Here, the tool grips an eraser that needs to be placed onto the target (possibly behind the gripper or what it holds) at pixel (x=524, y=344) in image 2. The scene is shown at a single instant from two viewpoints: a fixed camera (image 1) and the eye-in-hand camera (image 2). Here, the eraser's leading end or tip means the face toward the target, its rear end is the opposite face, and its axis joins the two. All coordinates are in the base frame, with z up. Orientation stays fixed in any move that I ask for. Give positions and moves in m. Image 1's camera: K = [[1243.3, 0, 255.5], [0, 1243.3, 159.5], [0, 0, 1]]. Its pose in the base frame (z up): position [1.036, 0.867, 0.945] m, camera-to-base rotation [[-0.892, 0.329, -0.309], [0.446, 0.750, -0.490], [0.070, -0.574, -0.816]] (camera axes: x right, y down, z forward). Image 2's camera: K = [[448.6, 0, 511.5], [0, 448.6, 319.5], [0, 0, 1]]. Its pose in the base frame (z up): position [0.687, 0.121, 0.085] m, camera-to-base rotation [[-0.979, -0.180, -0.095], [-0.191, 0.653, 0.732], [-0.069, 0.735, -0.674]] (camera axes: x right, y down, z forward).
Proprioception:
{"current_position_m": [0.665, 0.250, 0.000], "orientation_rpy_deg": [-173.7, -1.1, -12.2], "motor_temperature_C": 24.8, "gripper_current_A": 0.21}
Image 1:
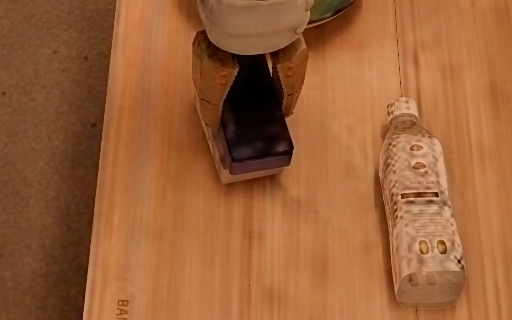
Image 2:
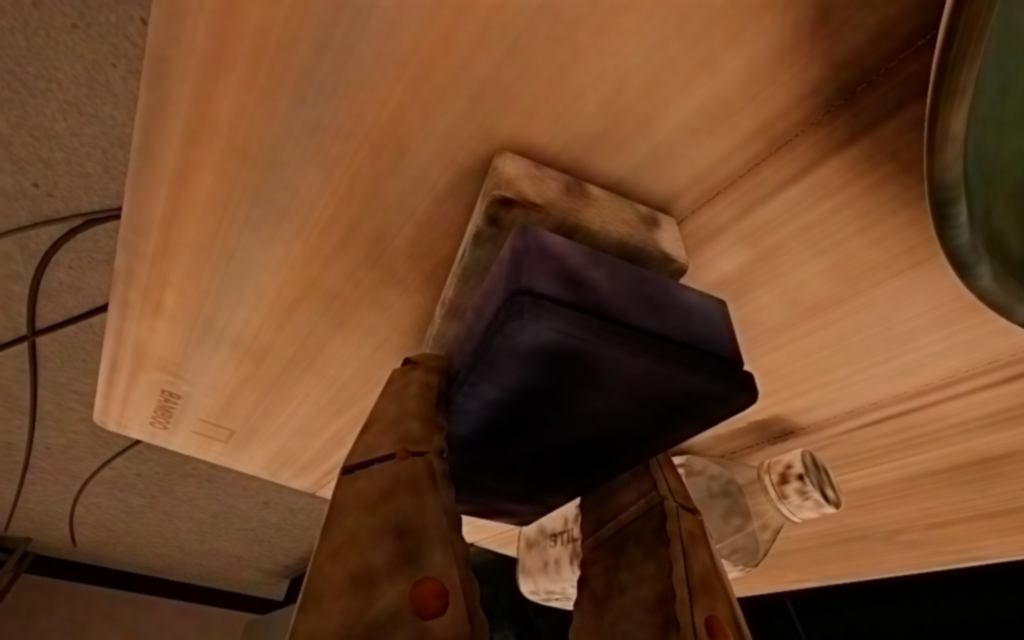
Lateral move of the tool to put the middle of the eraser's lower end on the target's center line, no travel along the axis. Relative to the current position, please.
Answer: [0.002, -0.005, 0.000]
